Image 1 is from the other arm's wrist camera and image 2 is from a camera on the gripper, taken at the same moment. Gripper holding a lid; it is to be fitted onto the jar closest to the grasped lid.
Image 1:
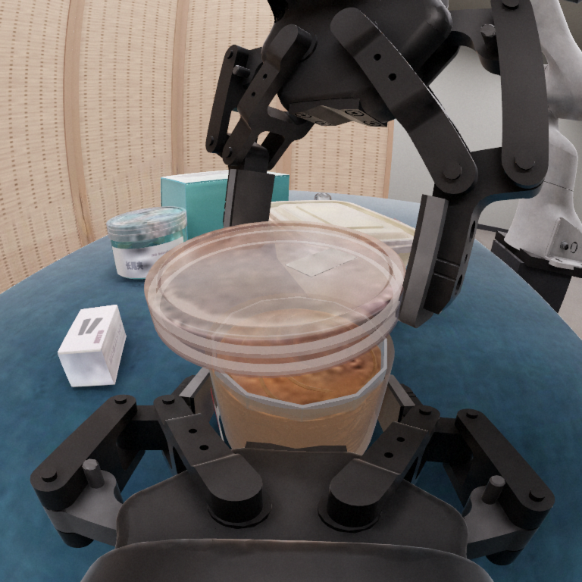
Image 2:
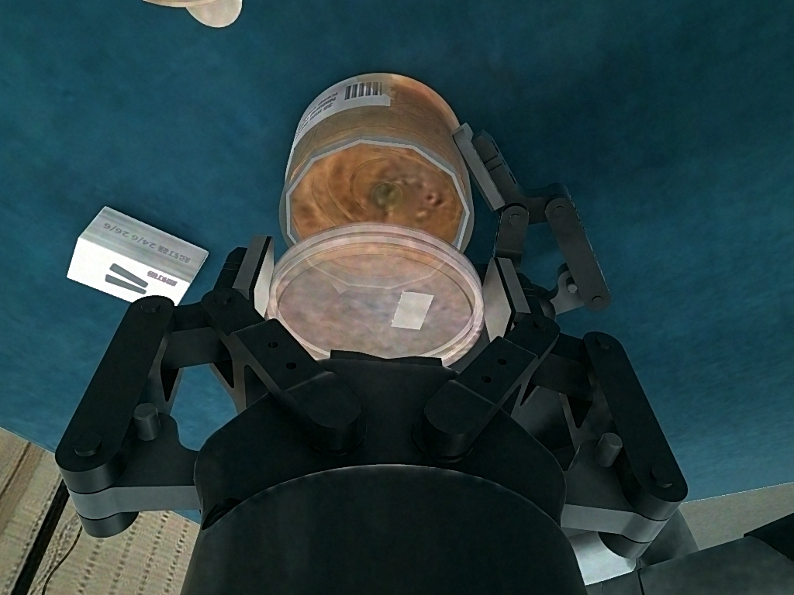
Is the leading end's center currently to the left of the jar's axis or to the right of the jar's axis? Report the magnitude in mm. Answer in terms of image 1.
Left, 10 mm

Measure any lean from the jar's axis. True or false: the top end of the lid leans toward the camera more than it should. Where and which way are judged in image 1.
True

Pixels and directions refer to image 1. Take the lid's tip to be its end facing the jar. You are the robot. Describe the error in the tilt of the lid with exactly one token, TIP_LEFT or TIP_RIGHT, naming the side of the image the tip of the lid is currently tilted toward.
TIP_RIGHT

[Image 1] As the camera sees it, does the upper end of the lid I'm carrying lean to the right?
No

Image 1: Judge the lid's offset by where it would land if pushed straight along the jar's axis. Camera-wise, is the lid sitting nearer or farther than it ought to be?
nearer
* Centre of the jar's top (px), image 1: x=300, y=338
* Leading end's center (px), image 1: x=275, y=286
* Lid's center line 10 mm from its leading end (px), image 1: x=274, y=260
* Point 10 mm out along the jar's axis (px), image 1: x=301, y=319
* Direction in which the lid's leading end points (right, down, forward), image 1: [0.03, 0.87, 0.49]
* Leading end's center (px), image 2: x=376, y=302
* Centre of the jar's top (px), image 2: x=376, y=223
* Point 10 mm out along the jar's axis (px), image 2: x=376, y=238
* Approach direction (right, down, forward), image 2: [-0.01, -0.71, 0.70]
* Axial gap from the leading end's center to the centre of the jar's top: 31 mm
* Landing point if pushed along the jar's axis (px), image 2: x=377, y=252
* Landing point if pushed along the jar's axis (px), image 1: x=275, y=356
